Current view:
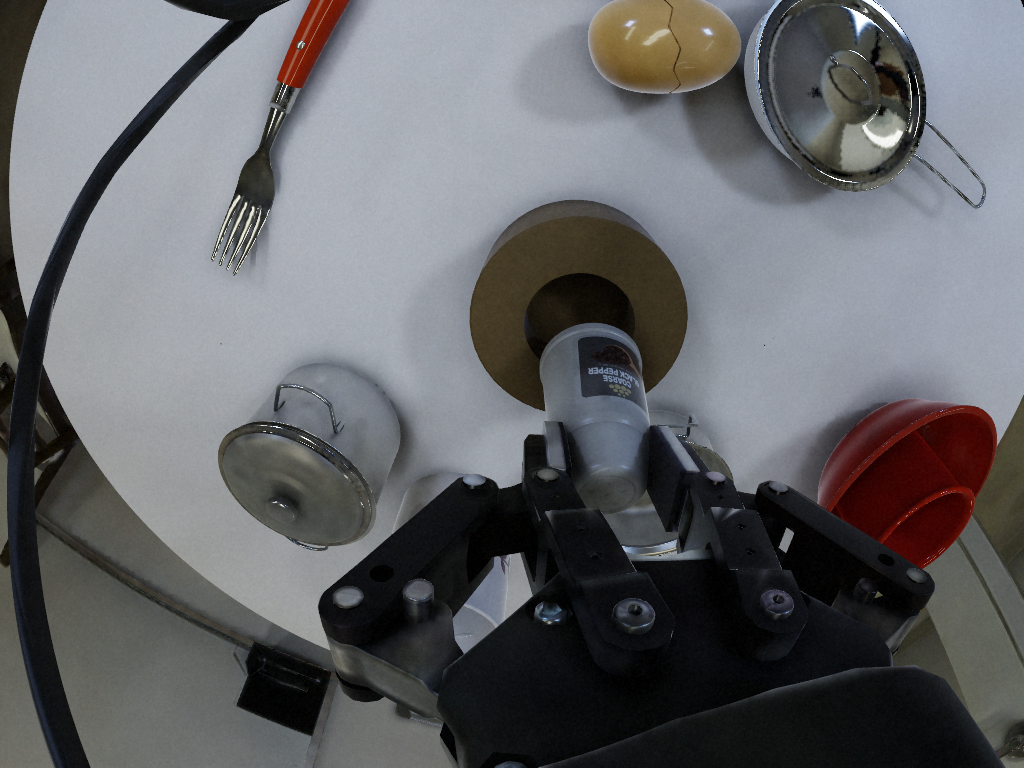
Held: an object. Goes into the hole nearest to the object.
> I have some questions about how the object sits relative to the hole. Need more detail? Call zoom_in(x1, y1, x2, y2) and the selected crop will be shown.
zoom_in(390, 190, 730, 530)
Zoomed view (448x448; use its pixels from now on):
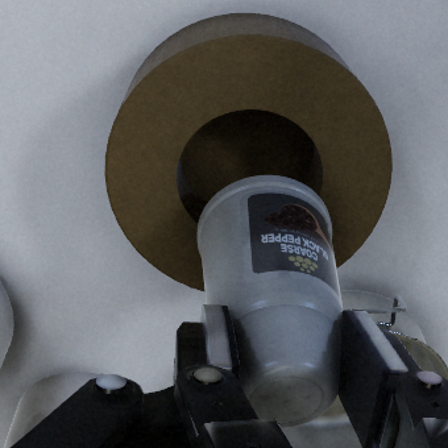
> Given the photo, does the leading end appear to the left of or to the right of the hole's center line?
right
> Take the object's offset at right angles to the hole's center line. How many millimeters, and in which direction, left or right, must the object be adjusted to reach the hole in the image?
2.3 mm, left
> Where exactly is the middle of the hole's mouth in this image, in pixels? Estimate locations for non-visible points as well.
(250, 179)
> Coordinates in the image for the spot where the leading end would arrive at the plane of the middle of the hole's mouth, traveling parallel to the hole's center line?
(262, 222)
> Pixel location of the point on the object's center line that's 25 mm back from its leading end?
(270, 279)
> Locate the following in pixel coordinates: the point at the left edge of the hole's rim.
(177, 189)
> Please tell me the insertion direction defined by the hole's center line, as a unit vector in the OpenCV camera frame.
[0.07, -0.53, 0.85]
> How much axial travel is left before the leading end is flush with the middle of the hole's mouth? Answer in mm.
5.2 mm
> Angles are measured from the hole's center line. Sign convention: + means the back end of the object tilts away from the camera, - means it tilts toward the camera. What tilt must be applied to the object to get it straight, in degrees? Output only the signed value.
-7
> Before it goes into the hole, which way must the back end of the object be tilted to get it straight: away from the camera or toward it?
The back end must be tilted 7° toward the camera.
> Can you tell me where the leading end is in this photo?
(263, 230)
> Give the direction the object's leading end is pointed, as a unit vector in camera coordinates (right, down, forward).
[0.05, -0.63, 0.78]
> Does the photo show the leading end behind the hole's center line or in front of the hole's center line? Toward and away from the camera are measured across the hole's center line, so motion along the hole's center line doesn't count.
behind
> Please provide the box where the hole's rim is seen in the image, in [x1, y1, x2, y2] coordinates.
[176, 109, 323, 242]
